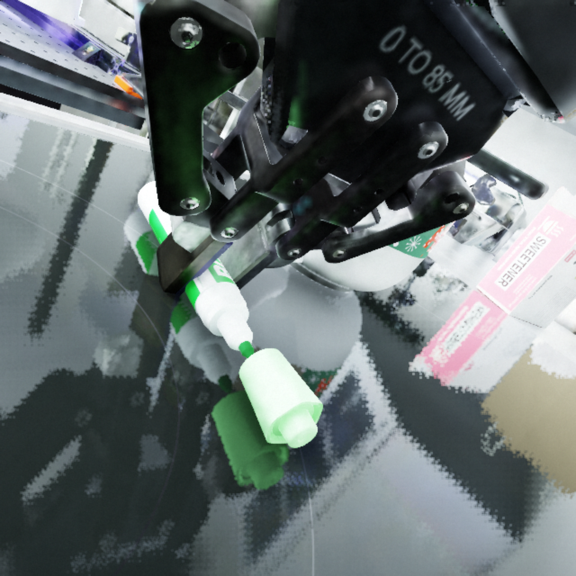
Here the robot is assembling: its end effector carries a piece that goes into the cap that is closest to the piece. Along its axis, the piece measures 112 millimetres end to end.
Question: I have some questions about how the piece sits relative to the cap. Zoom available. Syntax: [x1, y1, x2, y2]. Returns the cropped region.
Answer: [190, 300, 310, 420]
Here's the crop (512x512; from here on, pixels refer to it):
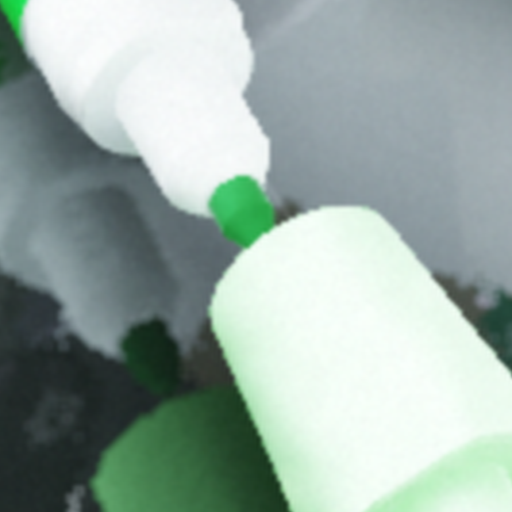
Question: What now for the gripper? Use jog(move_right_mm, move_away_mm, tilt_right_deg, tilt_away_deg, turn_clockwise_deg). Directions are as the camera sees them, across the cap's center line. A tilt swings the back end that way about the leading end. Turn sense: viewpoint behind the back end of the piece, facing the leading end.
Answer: jog(1.3, -0.9, 0, 1, 0)
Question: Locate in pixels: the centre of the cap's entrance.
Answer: (303, 279)
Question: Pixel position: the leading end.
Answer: (265, 248)
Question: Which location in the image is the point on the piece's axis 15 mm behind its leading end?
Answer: (188, 120)
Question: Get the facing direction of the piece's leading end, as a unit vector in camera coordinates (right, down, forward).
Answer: [0.47, 0.60, -0.64]
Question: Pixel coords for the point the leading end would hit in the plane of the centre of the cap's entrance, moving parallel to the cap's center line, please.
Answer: (292, 294)
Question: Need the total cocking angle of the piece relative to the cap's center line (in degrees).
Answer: 1
